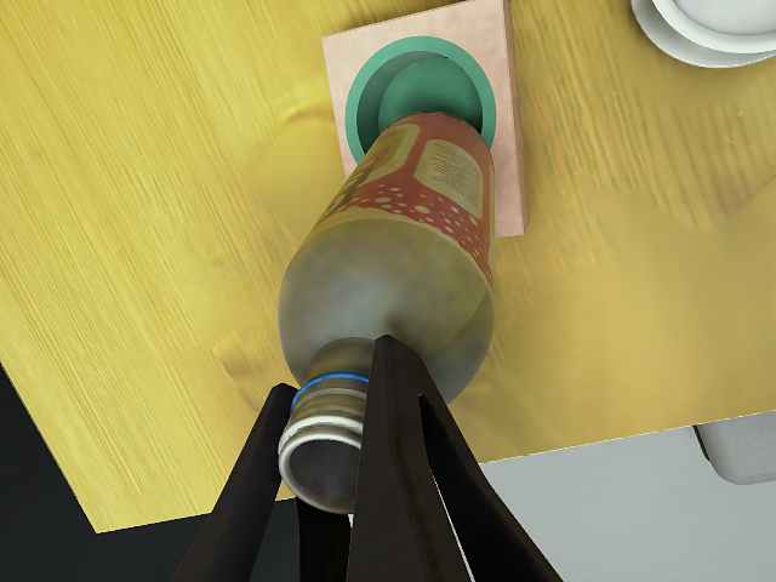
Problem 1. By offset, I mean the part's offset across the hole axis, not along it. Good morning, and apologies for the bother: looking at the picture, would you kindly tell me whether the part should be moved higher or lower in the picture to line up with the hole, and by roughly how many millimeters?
Higher, by 27.9 mm

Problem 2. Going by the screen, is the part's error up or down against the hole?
The error is down on the screen.

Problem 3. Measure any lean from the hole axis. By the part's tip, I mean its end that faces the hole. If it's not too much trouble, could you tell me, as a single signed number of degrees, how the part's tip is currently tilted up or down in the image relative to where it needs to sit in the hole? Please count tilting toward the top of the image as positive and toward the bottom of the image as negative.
+14.1°

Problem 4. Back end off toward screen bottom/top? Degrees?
Toward screen bottom, 14.1°

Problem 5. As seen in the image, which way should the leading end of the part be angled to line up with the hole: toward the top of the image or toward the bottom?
bottom

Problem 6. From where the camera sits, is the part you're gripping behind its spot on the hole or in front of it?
In front

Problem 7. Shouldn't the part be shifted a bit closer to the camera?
No

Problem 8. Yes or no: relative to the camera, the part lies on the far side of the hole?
No

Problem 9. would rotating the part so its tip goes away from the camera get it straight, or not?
no
